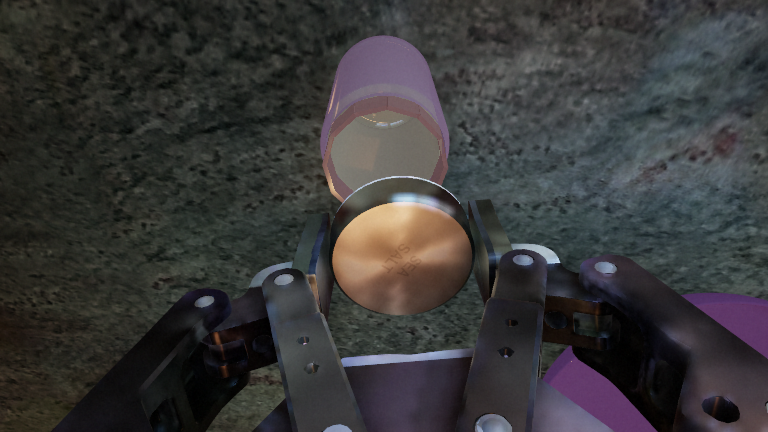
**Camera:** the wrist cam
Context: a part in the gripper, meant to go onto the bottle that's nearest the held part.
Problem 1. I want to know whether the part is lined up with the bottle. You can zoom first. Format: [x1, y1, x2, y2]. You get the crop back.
[190, 62, 560, 432]
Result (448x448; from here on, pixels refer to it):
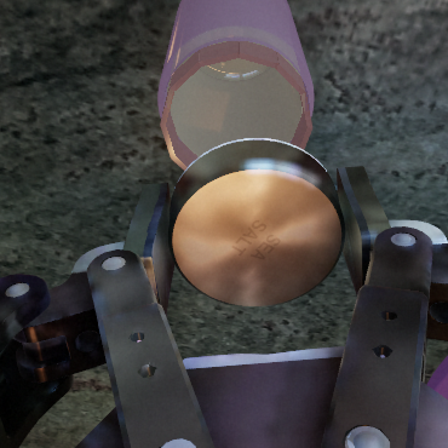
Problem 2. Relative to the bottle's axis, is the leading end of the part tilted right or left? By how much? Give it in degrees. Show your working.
Leading end at [254, 211]
10 mm back along its center line: [256, 233]
If it were straight, that would be at [255, 232]
The difference has a component of 0.6 px right
At about 3.94 px/mm, that's 0.6 / 3.94 = 0.2 mm
Its tail end leans asin(0.2 / 10) = 1° that way, so its leading end points left
Final answer: Left, 1°
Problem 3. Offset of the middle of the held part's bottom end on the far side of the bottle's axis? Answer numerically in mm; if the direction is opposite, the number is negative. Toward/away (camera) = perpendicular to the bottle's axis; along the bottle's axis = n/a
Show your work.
Leading end at [254, 211], bottle at [236, 125]
Gap along the axis ≈ 3.7 mm
Pushed straight on, it lands at [253, 204]
Its miss has a component of 79.0 px away from the camera
Scale that way ≈ 3.35 px/mm
Offset = 79.0 / 3.35 = 23.6 mm
Final answer: 23.6
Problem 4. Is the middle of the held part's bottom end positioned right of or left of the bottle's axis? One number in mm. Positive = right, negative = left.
3.5
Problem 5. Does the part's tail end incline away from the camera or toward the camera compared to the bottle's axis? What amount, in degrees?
Away, 2°
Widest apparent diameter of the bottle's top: 150 px
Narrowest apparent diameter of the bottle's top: 136 px
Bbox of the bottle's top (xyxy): [162, 54, 311, 190]
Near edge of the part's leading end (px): [251, 137]
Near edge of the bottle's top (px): [232, 52]
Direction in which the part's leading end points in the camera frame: [-0.03, -0.52, 0.85]
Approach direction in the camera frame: [-0.01, -0.50, 0.87]
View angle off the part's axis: 34°
